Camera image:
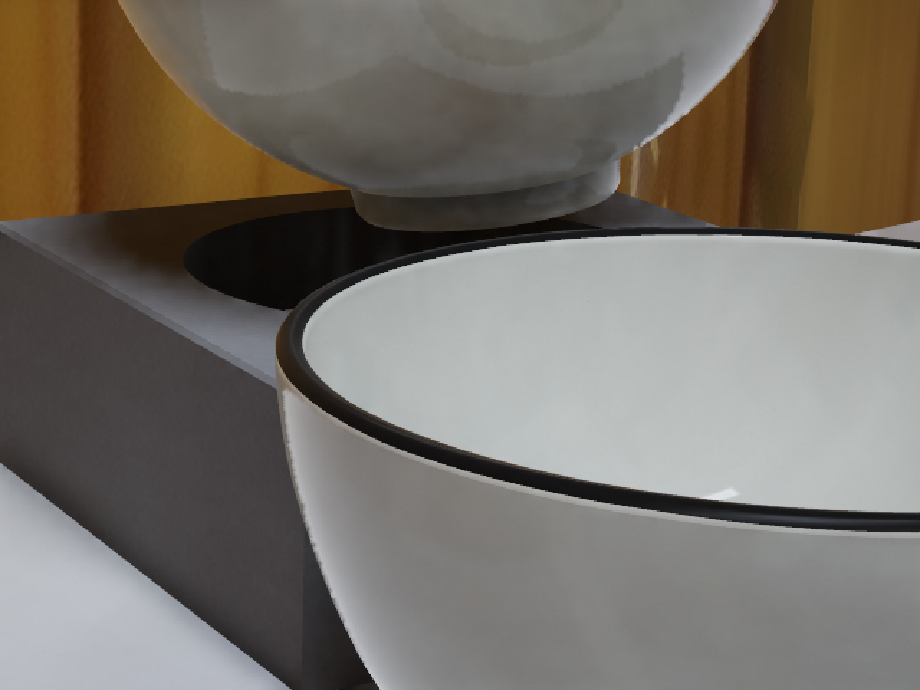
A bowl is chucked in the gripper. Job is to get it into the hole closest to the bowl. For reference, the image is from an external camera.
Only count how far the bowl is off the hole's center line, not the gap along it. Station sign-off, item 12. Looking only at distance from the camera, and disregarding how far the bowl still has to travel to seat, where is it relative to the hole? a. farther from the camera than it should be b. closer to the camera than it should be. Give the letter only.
b

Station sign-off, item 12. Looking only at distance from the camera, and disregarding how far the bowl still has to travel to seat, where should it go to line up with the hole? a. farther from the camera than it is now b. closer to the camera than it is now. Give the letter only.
a

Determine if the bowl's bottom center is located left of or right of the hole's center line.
right

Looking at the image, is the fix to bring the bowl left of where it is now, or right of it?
The fix is to bring it left.

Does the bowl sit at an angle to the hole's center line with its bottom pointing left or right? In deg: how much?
right, 8°

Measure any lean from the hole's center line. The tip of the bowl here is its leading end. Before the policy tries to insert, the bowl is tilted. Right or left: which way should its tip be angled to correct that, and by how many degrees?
Left, 8 degrees
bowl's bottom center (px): (488, 200)
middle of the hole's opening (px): (433, 261)
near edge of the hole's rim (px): (427, 326)
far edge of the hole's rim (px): (437, 206)
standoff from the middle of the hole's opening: 11.5 mm
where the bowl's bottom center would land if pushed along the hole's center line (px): (485, 272)
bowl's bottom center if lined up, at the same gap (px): (435, 190)
